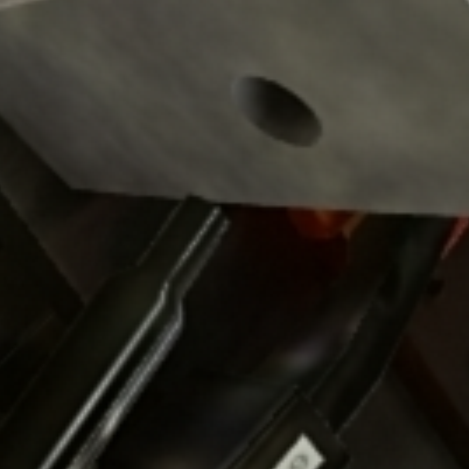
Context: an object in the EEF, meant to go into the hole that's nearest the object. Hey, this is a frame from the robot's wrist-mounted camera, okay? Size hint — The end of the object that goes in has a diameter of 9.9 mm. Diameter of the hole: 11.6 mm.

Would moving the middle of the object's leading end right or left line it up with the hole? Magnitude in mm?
0.3 mm right
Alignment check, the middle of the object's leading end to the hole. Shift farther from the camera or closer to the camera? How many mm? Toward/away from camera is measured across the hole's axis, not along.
8.6 mm closer
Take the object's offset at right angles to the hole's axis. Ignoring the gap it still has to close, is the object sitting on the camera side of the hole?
No
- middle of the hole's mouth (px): [275, 112]
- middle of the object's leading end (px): [206, 210]
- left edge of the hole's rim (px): [231, 82]
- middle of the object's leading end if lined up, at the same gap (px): [224, 188]
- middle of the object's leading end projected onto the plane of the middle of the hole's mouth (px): [255, 139]
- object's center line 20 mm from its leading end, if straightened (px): [107, 354]
